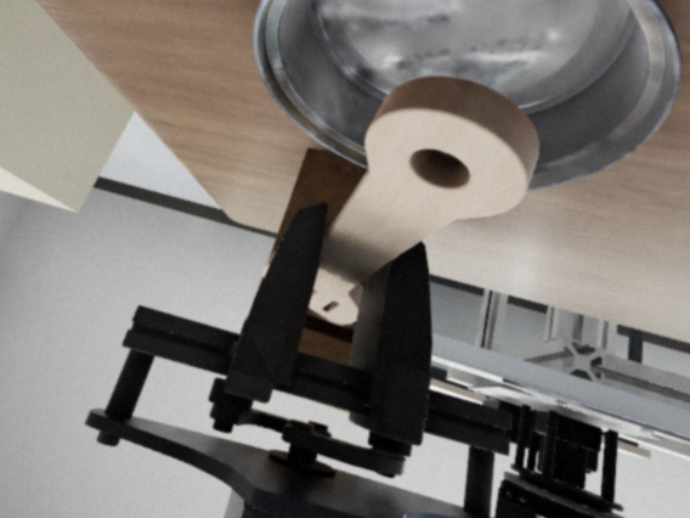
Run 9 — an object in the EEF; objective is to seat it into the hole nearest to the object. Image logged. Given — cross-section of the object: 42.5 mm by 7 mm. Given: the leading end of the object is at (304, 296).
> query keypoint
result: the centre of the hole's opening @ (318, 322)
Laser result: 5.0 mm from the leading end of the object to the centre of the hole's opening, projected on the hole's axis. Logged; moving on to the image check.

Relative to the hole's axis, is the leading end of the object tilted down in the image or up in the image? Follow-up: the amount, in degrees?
down, 2.2°
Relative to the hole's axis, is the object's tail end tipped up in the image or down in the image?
up
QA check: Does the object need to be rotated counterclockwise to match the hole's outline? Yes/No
Yes
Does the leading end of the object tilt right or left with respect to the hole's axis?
left
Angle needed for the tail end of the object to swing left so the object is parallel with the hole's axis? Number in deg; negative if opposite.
4.0
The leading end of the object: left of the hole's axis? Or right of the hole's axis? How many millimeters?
left, 6.9 mm
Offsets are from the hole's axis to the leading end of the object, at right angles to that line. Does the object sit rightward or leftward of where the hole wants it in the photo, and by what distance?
Leftward, 6.9 mm
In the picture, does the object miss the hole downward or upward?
It misses upward in the picture.
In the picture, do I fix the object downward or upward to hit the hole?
Fix it downward in the picture.
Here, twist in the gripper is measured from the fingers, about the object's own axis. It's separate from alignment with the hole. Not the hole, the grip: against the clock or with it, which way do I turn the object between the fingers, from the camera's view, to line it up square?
against
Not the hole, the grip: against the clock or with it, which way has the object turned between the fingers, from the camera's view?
with
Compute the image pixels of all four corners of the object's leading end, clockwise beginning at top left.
(273, 269), (342, 309), (335, 323), (265, 283)
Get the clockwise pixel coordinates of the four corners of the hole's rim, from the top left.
(275, 298), (366, 328), (361, 346), (269, 316)
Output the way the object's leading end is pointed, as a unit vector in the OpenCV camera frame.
[-0.17, 0.37, 0.91]
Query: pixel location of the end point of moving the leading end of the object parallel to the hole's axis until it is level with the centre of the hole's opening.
(303, 297)
